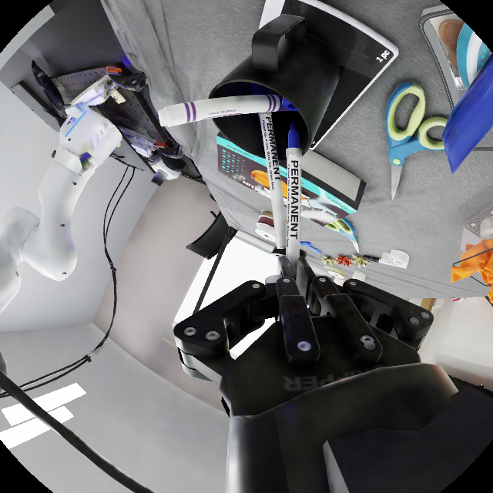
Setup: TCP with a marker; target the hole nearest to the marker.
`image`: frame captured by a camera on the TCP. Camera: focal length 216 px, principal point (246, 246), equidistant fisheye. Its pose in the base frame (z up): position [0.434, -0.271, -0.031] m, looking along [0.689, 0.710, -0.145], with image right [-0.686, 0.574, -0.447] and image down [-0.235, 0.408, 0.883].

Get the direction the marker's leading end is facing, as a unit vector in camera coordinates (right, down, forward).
[0.00, -0.98, -0.19]
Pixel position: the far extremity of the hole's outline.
(294, 108)
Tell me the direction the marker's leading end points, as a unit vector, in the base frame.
[0.10, -0.54, -0.84]
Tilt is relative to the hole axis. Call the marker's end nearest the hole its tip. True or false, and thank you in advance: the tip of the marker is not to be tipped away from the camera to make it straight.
True
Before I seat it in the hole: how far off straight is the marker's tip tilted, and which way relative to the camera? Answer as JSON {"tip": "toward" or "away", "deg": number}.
{"tip": "away", "deg": 2}
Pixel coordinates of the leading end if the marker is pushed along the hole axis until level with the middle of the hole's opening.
(293, 107)
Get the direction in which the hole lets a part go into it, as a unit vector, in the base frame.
[0.00, -0.51, -0.86]
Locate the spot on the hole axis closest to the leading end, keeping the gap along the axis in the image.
(293, 121)
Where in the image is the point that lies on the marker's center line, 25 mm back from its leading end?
(293, 152)
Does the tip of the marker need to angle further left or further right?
Further right
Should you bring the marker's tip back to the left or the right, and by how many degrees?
The right, 6°
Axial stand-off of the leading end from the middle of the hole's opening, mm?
13 mm
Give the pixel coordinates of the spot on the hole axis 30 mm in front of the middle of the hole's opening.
(291, 141)
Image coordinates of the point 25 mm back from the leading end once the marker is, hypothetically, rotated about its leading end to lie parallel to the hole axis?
(290, 152)
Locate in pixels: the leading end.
(292, 122)
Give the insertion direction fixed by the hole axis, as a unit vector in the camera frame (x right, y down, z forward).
[0.09, -0.97, -0.24]
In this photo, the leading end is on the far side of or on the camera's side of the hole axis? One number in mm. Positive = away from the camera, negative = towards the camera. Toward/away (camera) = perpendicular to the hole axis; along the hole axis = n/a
2
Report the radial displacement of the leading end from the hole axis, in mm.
2
